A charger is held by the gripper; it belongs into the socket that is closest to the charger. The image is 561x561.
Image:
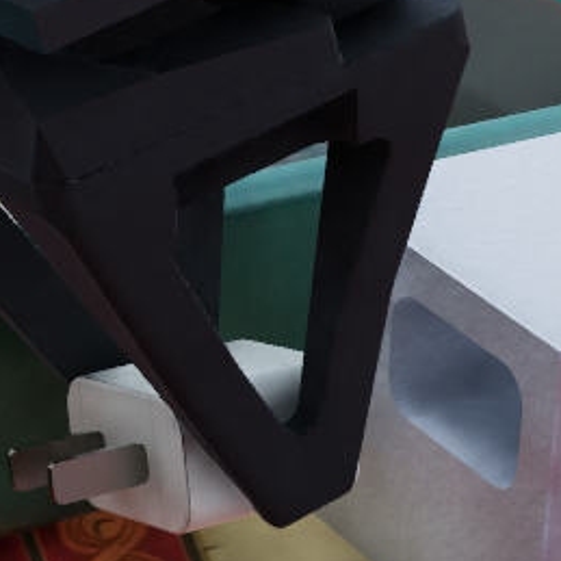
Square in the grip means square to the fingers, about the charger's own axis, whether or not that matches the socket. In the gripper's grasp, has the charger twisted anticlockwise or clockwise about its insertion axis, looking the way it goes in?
Anticlockwise
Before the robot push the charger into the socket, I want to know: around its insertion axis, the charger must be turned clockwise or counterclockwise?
Clockwise
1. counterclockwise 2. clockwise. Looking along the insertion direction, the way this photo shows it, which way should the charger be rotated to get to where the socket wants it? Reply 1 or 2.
2
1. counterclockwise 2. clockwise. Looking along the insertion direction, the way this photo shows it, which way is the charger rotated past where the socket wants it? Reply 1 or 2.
1
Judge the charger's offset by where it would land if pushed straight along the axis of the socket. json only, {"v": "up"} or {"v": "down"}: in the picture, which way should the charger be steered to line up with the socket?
{"v": "down"}
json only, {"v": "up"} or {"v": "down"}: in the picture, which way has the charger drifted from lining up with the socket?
{"v": "up"}
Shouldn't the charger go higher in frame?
No
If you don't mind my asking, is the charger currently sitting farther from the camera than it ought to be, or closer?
farther
